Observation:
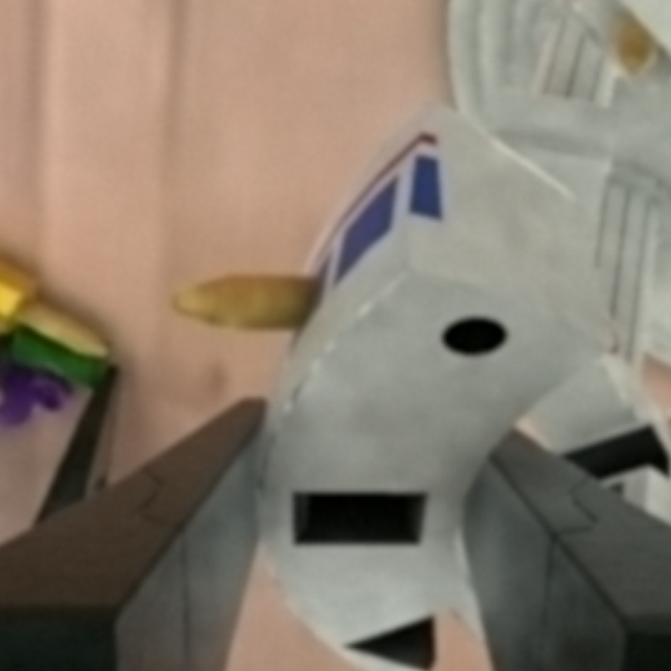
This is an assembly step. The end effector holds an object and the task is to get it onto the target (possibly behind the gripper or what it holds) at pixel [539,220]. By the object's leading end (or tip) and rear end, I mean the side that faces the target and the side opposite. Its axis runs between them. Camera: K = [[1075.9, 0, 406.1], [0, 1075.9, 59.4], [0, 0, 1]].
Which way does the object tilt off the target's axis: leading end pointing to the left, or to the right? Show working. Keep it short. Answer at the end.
Leading end at [411, 356]
20 mm back along its center line: [415, 473]
If it were straight, that would be at [378, 447]
The difference has a component of 43.3 px to the right
At about 6.94 px/mm, that's 43.3 / 6.94 = 6.2 mm
Its rear end leans asin(6.2 / 20) = 18° that way, so its leading end points to the left
Answer: left
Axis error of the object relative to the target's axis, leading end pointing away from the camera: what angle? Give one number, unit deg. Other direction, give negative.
-12
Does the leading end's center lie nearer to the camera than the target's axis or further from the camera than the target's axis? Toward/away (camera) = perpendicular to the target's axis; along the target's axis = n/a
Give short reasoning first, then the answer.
Leading end at [411, 356], target at [539, 220]
Gap along the axis ≈ 43.7 mm
Pushed straight on, it lands at [465, 211]
Its miss has a component of 14.2 px further from the camera
Scale that way ≈ 4.29 px/mm
Offset = 14.2 / 4.29 = 3.3 mm
Answer: further
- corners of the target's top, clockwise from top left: [490, 136], [611, 158], [586, 300], [473, 276]
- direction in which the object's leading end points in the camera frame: [-0.03, -0.64, 0.77]
